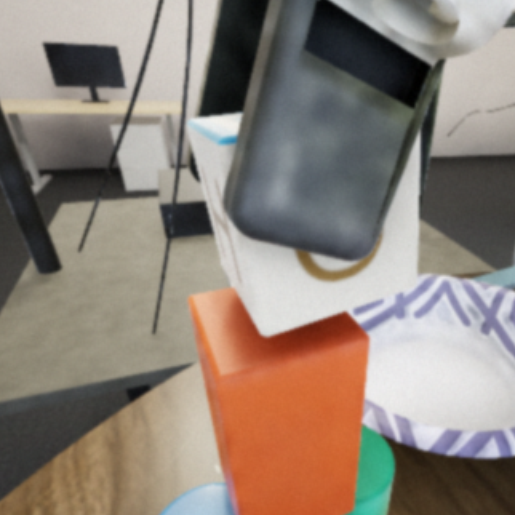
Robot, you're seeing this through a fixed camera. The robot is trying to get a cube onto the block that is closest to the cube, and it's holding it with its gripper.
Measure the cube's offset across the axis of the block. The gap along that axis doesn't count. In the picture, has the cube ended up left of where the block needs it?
No

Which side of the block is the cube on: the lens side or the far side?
the far side

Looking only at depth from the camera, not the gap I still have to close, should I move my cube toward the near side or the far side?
Toward the near side.

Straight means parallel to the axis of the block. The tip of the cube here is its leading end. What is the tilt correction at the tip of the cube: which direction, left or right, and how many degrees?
Left, 6°

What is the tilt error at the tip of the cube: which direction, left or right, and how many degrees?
Right, 6°

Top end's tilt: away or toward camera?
away
